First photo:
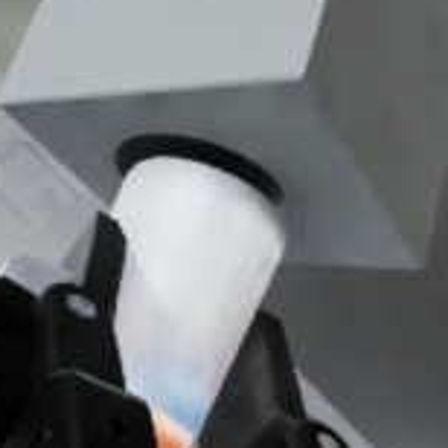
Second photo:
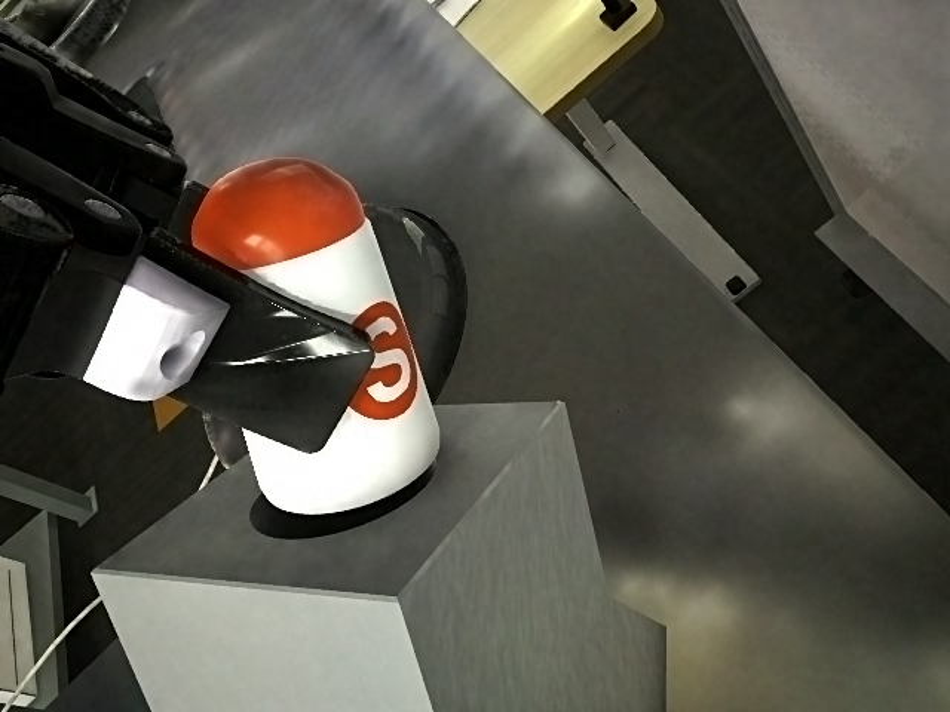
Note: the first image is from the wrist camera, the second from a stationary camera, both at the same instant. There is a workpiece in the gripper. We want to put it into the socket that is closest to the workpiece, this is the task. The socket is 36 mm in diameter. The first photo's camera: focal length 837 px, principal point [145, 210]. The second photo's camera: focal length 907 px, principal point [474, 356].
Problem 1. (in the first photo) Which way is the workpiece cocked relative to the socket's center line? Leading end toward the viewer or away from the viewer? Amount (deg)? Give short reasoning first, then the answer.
Leading end at [207, 205]
30 mm back along its center line: [150, 334]
If it were straight, that would be at [164, 340]
The difference has a component of 0.7 px toward the viewer
At about 1.36 px/mm, that's 0.7 / 1.36 = 0.5 mm
Its back end leans asin(0.5 / 30) = 1° that way, so its leading end points away from the viewer
Final answer: 1° away

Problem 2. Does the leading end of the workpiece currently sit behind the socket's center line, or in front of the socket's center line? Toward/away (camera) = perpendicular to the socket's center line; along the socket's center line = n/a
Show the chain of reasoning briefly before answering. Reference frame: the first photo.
The first photo: leading end at [207, 205], socket at [198, 183]
The second photo: leading end at [352, 462], socket at [343, 486]
Let g be the gap along the axis, d the offset away from the first photo's camera, and s the offset to the right in the first photo
s ≈ 3.2 mm
In the first photo it looks 3.8 mm out along the axis: 0.9 g + 0.44 d = 3.8
In the second photo it looks 3.0 mm across the axis (right is positive): 0.98 d - 0.19 s = 3.0
Solving: g = 2.4 mm, d = 3.7 mm
Final answer: behind

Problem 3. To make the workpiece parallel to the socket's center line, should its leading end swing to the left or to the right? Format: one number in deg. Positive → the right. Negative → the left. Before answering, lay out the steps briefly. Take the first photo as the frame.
Leading end at [207, 205]
30 mm back along its center line: [150, 334]
If it were straight, that would be at [164, 340]
The difference has a component of 14.5 px to the left
At about 5.24 px/mm, that's 14.5 / 5.24 = 2.8 mm
Its back end leans asin(2.8 / 30) = 5° that way, so its leading end points to the right
Final answer: -5

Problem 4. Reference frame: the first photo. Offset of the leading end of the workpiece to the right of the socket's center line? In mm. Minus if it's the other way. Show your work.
Leading end at [207, 205], socket at [198, 183]
Gap along the axis ≈ 2.4 mm
Pushed straight in, it lands at [211, 195]
Its miss has a component of 15.5 px to the right
Scale that way ≈ 4.9 px/mm
Offset = 15.5 / 4.9 = 3.2 mm
Final answer: 3.2
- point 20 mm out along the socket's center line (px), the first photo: [169, 271]
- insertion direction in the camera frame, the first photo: [0.31, -0.87, 0.39]
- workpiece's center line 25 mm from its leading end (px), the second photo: [315, 345]
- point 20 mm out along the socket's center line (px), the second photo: [312, 389]
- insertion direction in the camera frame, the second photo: [0.24, 0.92, 0.32]
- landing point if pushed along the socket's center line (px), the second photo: [356, 473]

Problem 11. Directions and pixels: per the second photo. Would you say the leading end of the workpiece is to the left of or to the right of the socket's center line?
right
